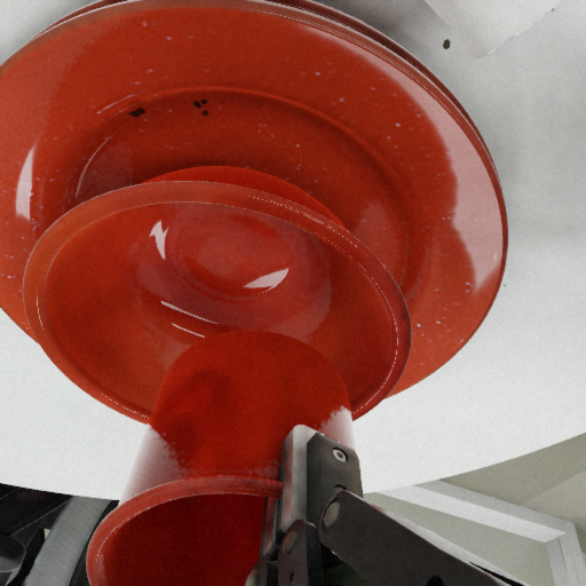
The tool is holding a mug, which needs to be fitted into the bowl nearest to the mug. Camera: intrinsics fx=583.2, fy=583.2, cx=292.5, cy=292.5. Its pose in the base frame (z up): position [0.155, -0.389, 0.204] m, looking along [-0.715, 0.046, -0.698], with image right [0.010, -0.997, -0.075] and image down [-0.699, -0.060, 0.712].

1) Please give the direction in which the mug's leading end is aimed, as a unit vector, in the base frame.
[-0.24, 0.06, -0.97]

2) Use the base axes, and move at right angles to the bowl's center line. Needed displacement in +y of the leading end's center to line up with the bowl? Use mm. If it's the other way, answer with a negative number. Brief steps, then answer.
Move right ≈ -21.1 mm, along [-0.17, -0.99, 0.00]
Move away from the camera ≈ -9.7 mm, along [-0.99, 0.17, 0.00]
y: -21.1 × -0.99 + -9.7 × 0.17 = 19.2 mm
Answer: 19.2

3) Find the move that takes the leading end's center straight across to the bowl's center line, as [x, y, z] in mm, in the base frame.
[13.1, 19.2, 0.0]

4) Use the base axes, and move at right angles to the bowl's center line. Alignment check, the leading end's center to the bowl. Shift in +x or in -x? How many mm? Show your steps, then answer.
Move right ≈ -21.1 mm, along [-0.17, -0.99, 0.00]
Move away from the camera ≈ -9.7 mm, along [-0.99, 0.17, 0.00]
x: -21.1 × -0.17 + -9.7 × -0.99 = 13.2 mm
Answer: +x, 13.2 mm

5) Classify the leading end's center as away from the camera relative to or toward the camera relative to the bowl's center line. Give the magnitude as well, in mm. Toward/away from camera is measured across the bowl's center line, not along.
Away, 9.7 mm

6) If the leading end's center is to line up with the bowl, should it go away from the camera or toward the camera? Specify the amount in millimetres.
Toward, 9.7 mm

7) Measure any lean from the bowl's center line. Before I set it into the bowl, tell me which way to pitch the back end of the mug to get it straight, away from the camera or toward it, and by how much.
Away from the camera by 14°

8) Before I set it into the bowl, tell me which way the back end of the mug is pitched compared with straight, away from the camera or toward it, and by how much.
Toward the camera by 14°

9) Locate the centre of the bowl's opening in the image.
(215, 344)

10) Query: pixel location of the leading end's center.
(255, 403)

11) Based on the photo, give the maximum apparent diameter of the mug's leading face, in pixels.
184 px

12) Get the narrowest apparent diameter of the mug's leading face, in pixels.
138 px

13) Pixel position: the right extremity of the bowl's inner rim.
(385, 373)

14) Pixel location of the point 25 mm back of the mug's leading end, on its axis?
(250, 447)

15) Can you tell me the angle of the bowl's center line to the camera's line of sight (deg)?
52°

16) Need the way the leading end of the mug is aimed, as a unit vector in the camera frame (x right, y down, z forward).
[0.01, -0.53, 0.85]

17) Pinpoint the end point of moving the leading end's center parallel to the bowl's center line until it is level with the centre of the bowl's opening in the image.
(260, 365)

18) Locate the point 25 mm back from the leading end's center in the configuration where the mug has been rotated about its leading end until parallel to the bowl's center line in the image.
(247, 456)

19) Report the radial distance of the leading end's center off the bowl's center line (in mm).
23.2 mm

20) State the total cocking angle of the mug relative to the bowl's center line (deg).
14°
